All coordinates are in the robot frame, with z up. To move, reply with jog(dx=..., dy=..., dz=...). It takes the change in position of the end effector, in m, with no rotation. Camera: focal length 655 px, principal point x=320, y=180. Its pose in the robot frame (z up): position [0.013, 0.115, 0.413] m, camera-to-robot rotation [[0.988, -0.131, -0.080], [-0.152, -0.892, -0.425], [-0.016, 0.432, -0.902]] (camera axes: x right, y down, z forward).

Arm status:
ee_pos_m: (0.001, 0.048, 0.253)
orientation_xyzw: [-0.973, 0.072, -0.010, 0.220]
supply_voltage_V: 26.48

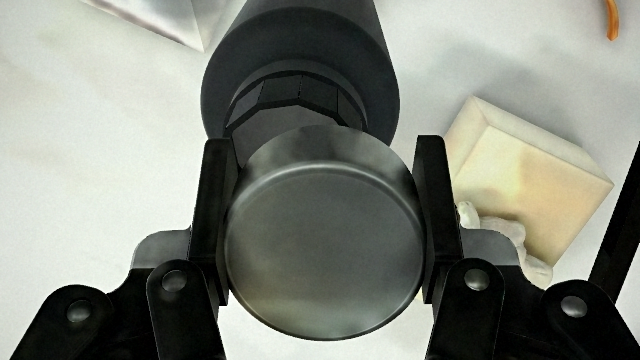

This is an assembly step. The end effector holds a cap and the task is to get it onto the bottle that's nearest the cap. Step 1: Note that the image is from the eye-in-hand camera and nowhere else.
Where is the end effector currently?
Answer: (0.001, 0.048, 0.253)
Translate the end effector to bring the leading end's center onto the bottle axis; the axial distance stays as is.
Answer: jog(dx=-0.009, dy=0.006, dz=0.000)
